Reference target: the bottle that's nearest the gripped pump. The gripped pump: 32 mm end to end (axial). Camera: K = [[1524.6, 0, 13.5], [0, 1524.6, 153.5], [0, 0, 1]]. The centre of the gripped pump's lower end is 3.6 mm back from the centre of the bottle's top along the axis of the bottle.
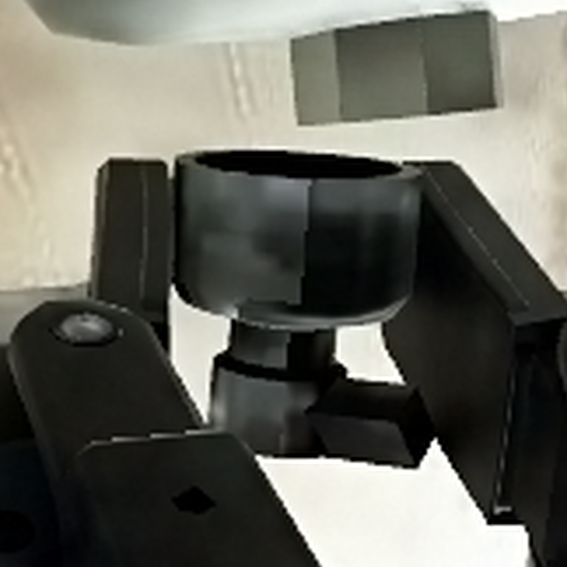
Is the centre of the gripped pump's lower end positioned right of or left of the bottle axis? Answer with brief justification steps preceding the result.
Leading end at (296, 159), bottle at (400, 116)
Gap along the axis ≈ 3.6 mm
Pushed straight on, it lands at (293, 124)
Its miss has a component of 106.6 px left
Scale that way ≈ 10.23 px/mm
Offset = 106.6 / 10.23 = 10.4 mm
=> Left

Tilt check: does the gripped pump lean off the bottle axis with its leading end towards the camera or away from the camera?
Towards

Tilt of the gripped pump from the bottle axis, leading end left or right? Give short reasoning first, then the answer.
Leading end at (296, 159)
30 mm back along its center line: (273, 435)
If it were straight, that would be at (322, 445)
The difference has a component of 49.6 px left
At about 9.6 px/mm, that's 49.6 / 9.6 = 5.2 mm
Its rear end leans asin(5.2 / 30) = 10° that way, so its leading end points right
=> Right

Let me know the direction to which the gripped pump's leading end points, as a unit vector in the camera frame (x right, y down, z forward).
[0.05, -0.99, -0.15]

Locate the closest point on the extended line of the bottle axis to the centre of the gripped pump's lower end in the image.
(403, 153)
